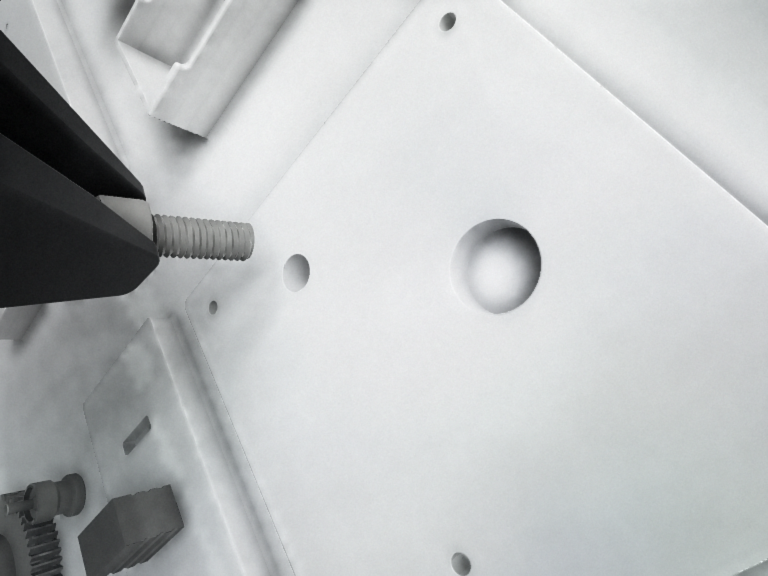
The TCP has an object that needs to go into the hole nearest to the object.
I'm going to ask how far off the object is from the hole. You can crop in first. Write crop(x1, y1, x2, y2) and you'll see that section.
crop(30, 110, 320, 400)
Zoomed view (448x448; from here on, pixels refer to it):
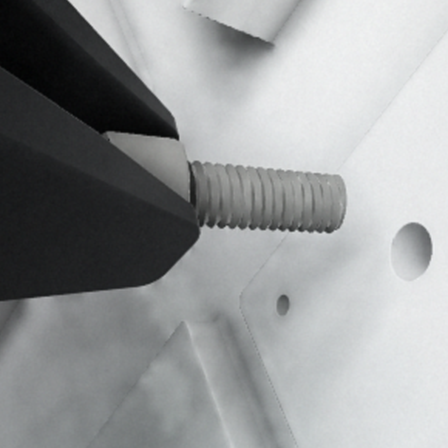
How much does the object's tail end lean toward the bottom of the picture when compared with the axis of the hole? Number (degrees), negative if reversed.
+7.0
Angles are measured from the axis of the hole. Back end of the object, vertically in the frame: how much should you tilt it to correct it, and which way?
7.0°, up
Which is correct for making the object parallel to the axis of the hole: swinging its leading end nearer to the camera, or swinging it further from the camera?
further
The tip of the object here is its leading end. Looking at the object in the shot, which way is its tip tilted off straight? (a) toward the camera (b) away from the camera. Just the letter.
a
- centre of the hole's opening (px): (409, 251)
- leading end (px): (334, 204)
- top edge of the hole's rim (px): (415, 223)
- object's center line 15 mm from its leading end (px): (221, 196)
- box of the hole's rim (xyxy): [389, 223, 431, 280]
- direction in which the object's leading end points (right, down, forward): [0.78, 0.01, 0.63]
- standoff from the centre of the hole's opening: 0.0149 m
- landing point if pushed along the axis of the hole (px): (411, 220)
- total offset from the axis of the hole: 0.0048 m
